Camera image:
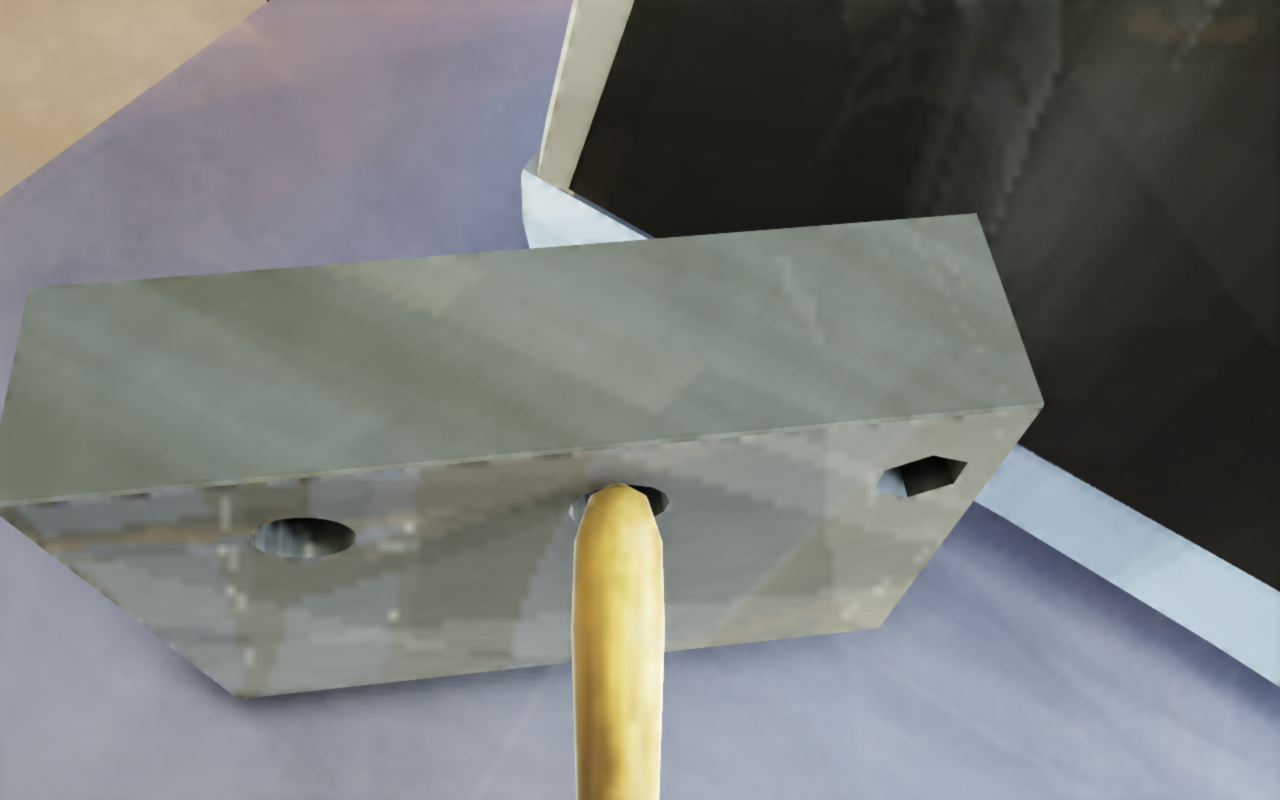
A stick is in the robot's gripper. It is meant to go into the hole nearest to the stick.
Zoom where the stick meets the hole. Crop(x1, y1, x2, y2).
crop(300, 380, 720, 800)
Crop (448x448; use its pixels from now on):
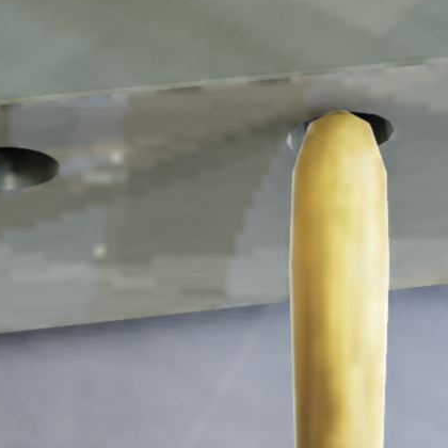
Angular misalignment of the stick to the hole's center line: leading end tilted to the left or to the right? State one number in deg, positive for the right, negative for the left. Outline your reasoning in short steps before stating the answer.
Leading end at (339, 114)
30 mm back along its center line: (339, 324)
If it were straight, that would be at (364, 323)
The difference has a component of 25.2 px to the left
At about 7.7 px/mm, that's 25.2 / 7.7 = 3.3 mm
Its tail end leans asin(3.3 / 30) = 6° that way, so its leading end points to the right
Answer: 6
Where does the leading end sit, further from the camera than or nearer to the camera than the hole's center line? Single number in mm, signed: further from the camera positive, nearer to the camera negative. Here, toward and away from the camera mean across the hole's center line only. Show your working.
Leading end at (339, 114), hole at (340, 135)
Gap along the axis ≈ 1.2 mm
Pushed straight in, it lands at (338, 107)
Its miss has a component of 28.2 px nearer to the camera
Scale that way ≈ 2.78 px/mm
Offset = 28.2 / 2.78 = 10.1 mm
Answer: -10.1
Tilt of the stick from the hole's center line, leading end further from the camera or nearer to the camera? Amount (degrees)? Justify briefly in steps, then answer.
If it were straight, the stick would be seen about 65° from end-on
It's seen about 65° from end-on
Its tail end leans 65 - 65 = 0°
Answer: 0°
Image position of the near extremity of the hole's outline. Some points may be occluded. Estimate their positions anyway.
(337, 113)
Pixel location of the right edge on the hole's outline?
(394, 129)
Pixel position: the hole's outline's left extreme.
(286, 142)
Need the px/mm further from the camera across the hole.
2.6
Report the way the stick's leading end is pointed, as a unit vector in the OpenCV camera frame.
[-0.01, -0.86, 0.50]
